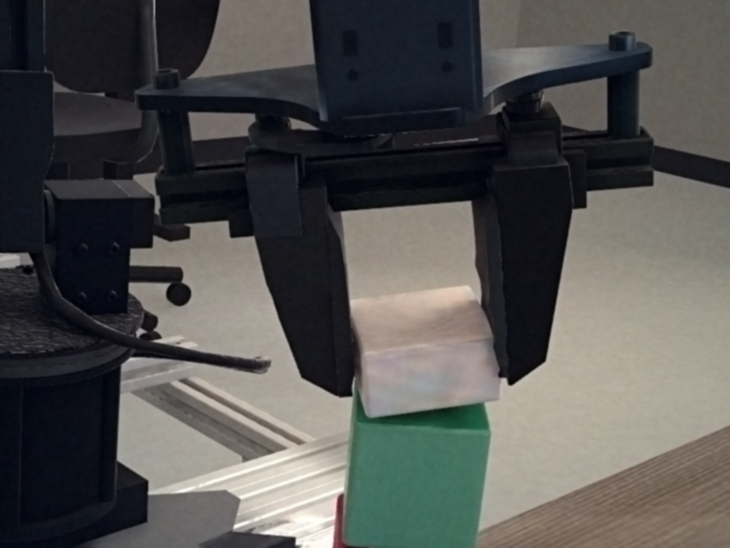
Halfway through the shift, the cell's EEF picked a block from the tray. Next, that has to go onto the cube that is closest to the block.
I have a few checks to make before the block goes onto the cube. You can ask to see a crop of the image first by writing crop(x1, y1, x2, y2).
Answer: crop(290, 230, 580, 520)
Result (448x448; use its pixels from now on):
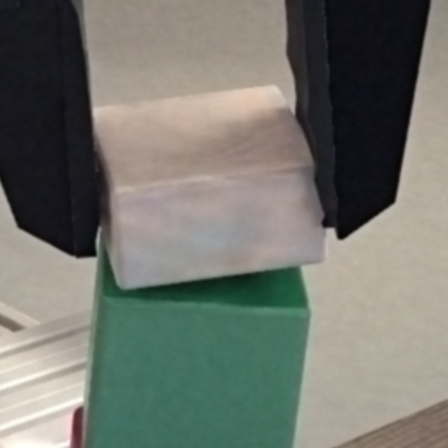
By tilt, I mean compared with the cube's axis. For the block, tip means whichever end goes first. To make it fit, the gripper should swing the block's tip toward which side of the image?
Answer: Left
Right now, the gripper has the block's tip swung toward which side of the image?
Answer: Right
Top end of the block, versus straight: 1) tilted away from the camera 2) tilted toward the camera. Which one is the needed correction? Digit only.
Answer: 1
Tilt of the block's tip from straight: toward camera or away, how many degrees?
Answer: Away, 6.6°
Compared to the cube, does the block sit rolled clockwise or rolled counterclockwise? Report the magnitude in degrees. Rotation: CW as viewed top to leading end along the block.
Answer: 8.2° counterclockwise
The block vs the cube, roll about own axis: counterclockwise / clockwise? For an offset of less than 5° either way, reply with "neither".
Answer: counterclockwise
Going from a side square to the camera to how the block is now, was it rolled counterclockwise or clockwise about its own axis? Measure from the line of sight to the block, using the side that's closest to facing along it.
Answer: counterclockwise
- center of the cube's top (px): x=201, y=262
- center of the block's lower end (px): x=204, y=230
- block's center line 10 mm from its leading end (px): x=199, y=167
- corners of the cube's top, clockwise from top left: x=100, y=217, x=295, y=231, x=314, y=311, x=98, y=296
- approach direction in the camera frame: [-0.08, 0.96, 0.28]
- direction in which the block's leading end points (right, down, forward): [0.08, 0.92, 0.38]
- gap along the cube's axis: 4.9 mm
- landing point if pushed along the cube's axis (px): x=201, y=261
